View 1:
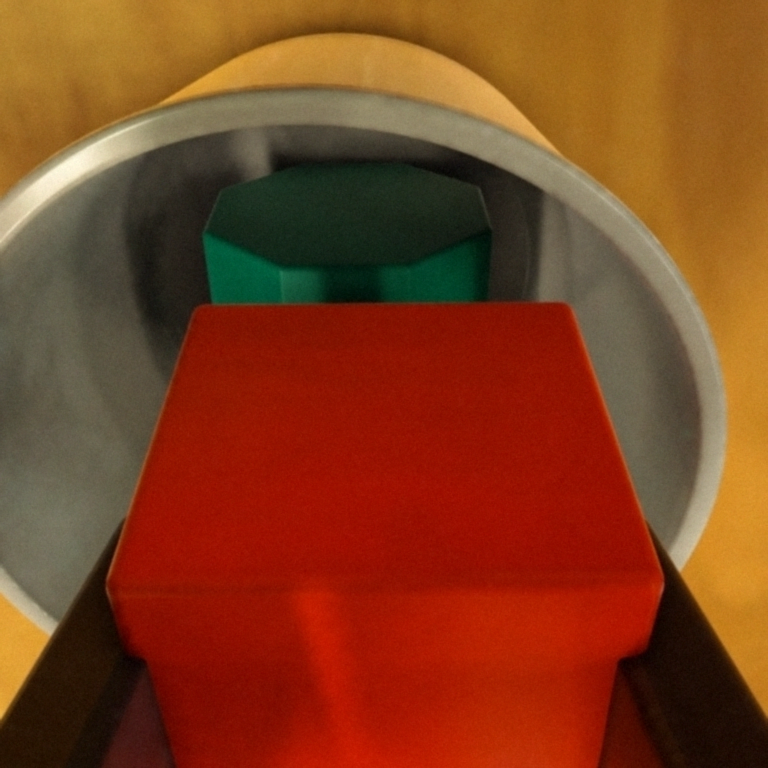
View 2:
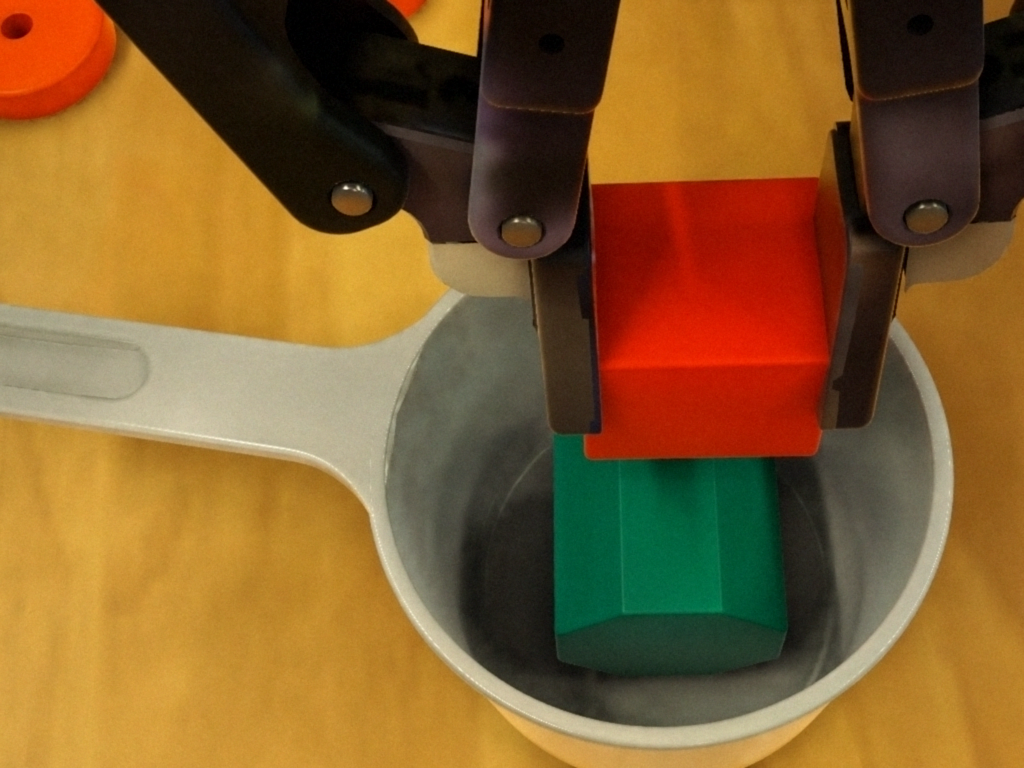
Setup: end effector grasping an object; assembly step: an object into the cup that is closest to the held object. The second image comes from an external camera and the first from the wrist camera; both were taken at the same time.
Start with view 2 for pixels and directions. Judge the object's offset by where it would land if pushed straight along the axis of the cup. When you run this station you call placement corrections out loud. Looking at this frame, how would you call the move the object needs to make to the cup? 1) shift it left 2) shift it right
1
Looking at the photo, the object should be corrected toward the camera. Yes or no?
Yes
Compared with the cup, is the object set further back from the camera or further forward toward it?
Further back
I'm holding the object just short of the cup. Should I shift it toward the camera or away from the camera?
I should shift it toward the camera.
